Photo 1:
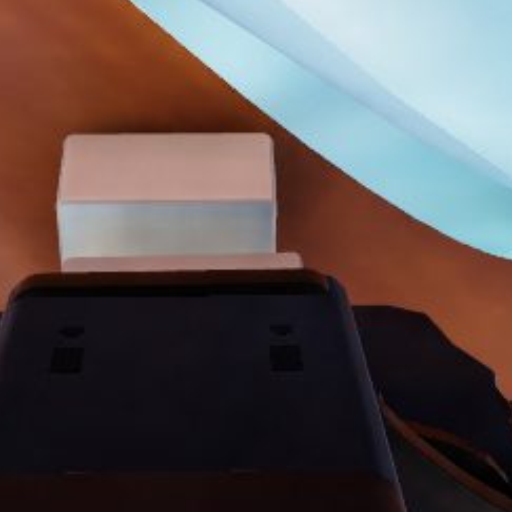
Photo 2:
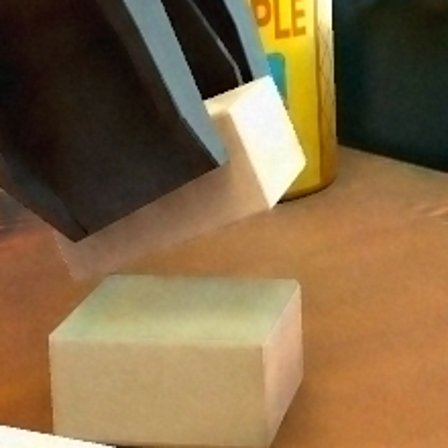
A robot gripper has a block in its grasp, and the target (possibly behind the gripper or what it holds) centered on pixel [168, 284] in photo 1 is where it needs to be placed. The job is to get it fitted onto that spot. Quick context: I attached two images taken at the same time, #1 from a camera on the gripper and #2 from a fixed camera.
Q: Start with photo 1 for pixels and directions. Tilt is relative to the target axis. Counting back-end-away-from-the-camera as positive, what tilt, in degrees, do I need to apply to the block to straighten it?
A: 21 degrees
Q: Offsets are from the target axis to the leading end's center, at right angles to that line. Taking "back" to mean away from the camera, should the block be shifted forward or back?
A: forward
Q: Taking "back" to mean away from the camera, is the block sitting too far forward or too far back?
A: too far back
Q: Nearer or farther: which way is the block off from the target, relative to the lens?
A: Farther
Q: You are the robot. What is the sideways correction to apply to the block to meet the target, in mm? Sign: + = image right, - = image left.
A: -2.4 mm
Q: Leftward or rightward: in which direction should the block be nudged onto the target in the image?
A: Leftward
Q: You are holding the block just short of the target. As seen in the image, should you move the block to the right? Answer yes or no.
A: No
